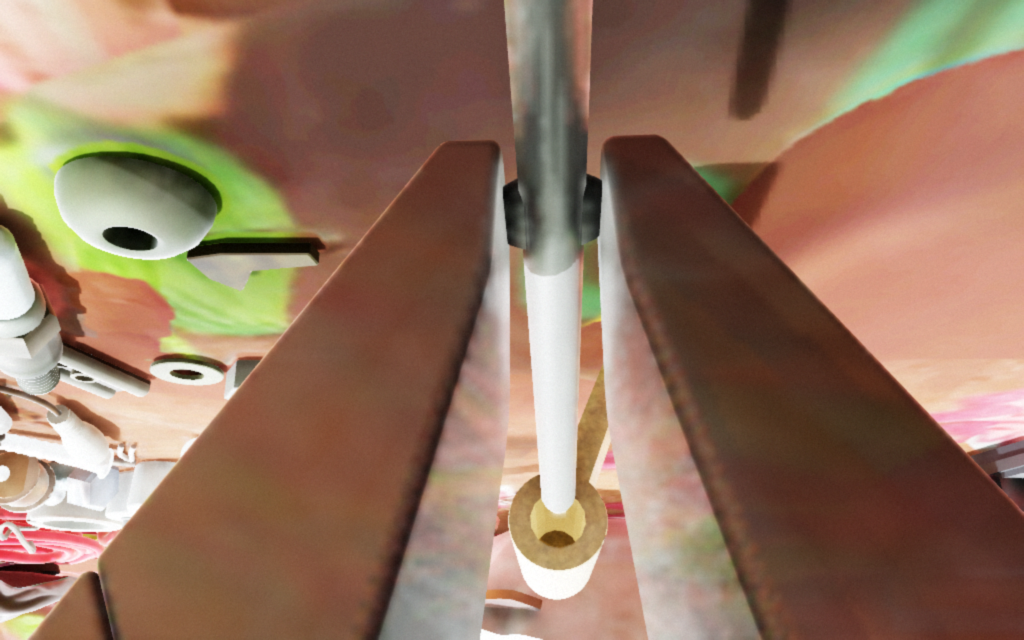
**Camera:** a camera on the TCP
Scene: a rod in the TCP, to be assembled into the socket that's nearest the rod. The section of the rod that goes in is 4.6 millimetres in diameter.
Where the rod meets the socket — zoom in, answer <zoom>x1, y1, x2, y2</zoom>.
<zoom>500, 430, 650, 580</zoom>
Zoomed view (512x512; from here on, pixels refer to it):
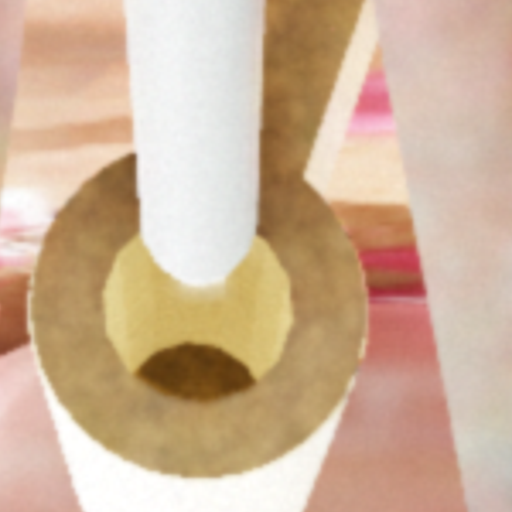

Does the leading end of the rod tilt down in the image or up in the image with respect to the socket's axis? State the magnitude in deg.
Down, 7°

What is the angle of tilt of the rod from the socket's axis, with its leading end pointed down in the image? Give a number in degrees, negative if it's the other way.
+7

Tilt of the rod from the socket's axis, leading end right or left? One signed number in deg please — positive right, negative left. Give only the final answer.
+1

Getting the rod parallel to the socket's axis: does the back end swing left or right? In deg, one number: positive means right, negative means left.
+1

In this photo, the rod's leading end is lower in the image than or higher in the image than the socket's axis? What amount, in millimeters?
Higher, 0.1 mm
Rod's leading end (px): [198, 252]
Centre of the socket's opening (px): [197, 305]
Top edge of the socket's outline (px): [195, 210]
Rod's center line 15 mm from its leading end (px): [196, 126]
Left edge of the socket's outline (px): [103, 306]
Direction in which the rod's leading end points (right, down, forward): [0.05, 0.49, 0.87]
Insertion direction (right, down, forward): [0.04, 0.38, 0.92]

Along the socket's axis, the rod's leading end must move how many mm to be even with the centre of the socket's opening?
Unclear from nearly end-on: probably 1 to 16 mm. A look from the side would help.
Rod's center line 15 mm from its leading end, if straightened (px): [201, 176]
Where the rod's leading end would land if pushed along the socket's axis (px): [197, 304]
